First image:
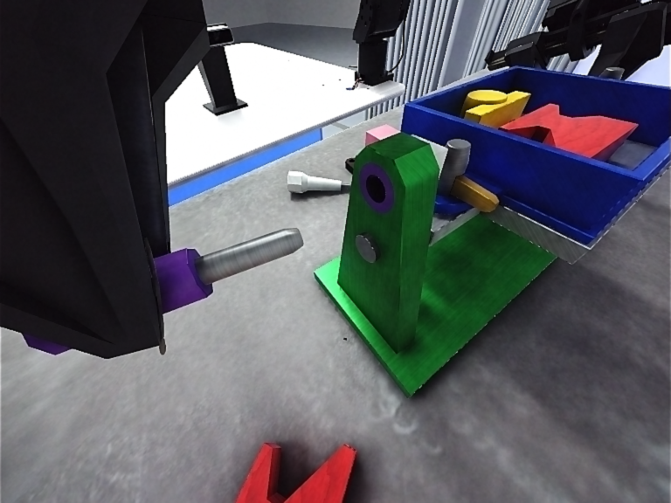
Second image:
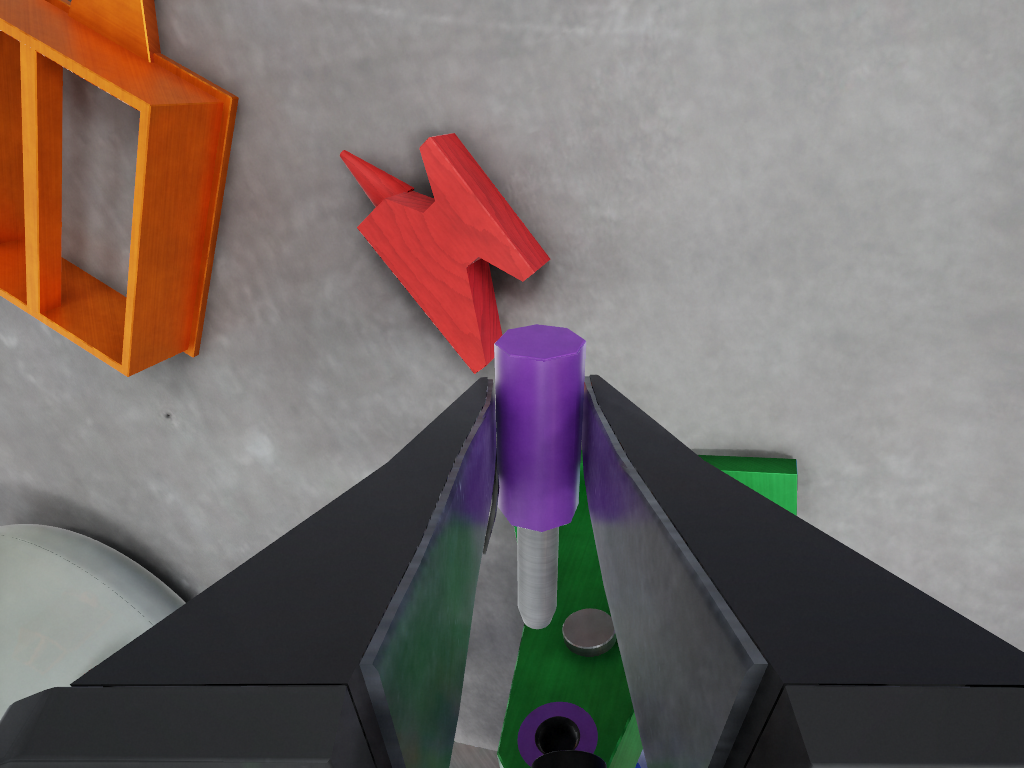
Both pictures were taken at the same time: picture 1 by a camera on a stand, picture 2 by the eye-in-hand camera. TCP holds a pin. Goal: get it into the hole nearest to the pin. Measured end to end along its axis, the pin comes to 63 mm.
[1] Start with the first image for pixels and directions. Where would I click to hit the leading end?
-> (300, 236)

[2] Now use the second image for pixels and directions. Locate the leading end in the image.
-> (537, 618)

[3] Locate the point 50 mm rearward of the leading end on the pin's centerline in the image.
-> (539, 409)

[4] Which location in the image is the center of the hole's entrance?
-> (557, 736)

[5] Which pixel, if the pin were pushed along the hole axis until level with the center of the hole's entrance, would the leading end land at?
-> (558, 725)

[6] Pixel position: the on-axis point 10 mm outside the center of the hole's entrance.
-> (550, 703)

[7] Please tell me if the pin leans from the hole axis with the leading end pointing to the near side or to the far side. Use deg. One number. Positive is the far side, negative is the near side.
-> 6

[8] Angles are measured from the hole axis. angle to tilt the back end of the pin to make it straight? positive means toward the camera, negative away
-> -6°

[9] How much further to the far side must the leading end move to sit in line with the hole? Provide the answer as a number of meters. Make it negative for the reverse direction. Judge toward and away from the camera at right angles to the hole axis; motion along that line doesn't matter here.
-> -0.003

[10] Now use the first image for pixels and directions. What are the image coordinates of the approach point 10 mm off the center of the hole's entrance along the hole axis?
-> (353, 200)

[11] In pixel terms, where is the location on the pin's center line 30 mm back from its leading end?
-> (197, 272)

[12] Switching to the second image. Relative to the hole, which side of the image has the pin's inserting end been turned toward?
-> Left

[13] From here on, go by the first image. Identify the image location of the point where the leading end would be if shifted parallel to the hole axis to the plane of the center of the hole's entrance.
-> (376, 196)

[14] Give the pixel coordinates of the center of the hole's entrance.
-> (375, 189)
